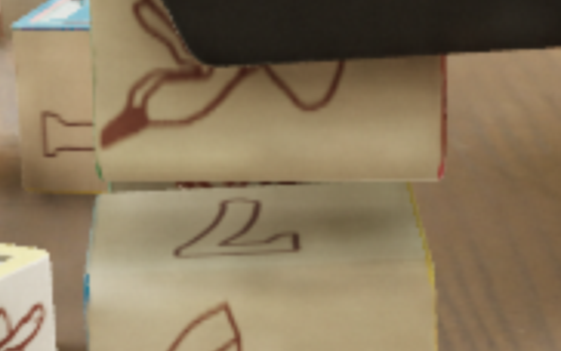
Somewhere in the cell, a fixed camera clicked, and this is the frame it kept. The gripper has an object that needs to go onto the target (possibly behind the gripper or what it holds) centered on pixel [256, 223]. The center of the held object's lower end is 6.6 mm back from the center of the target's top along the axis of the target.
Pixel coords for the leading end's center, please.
x=281, y=152
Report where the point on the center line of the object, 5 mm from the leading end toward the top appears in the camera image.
x=280, y=98
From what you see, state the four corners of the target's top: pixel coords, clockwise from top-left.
x=94, y=188, x=411, y=173, x=436, y=263, x=80, y=280
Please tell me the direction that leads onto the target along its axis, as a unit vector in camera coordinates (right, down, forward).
[0.02, 0.95, 0.30]
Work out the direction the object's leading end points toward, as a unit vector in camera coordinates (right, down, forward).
[0.00, 0.97, 0.24]
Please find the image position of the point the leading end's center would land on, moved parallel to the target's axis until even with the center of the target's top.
x=284, y=221
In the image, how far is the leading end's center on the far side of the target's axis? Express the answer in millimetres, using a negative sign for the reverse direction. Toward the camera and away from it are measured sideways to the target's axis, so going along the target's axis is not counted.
0
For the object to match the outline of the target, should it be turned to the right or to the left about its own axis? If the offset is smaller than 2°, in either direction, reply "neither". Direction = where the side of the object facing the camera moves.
Right
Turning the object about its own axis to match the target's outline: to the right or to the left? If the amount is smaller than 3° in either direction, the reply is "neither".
Right
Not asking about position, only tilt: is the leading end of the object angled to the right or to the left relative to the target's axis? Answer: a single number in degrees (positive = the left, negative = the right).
2
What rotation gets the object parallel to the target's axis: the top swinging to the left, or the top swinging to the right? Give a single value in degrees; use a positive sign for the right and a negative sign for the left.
-2
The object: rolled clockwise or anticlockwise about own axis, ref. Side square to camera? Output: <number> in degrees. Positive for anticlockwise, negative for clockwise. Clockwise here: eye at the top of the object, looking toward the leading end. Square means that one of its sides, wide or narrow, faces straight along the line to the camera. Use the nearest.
-4
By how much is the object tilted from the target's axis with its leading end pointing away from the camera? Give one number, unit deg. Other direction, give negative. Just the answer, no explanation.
-4
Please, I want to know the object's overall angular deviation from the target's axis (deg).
4°
